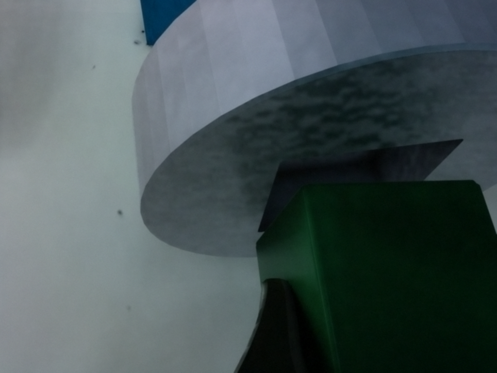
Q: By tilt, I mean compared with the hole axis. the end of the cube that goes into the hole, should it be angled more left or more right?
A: left
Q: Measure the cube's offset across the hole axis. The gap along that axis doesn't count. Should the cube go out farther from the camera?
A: Yes
